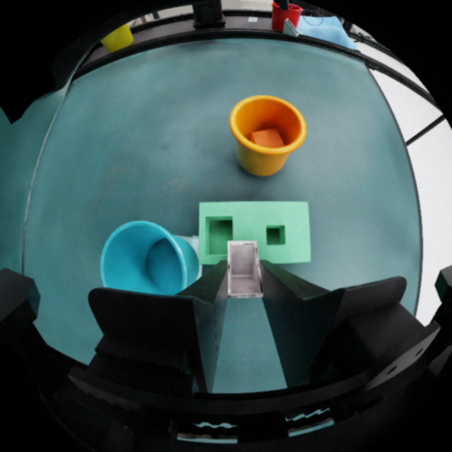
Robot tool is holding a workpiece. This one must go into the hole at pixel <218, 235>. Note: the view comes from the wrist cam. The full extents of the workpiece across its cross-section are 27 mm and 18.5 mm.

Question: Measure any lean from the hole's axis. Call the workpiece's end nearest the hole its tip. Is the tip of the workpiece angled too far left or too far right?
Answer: Too far left

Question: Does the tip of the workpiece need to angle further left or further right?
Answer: Further right

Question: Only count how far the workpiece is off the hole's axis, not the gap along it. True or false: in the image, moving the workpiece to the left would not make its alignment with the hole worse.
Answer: True

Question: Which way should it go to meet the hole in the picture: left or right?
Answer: Left

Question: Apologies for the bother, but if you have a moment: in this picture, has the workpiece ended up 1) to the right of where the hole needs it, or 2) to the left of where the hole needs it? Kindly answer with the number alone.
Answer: 1

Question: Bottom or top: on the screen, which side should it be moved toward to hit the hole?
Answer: top

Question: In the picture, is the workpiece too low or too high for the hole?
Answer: It's too low in the picture.

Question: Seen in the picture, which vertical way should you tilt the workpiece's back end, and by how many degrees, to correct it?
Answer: Up, 9°

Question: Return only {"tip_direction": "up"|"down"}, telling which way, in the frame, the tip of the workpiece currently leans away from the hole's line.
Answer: {"tip_direction": "up"}

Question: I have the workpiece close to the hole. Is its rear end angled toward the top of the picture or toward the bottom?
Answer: Bottom
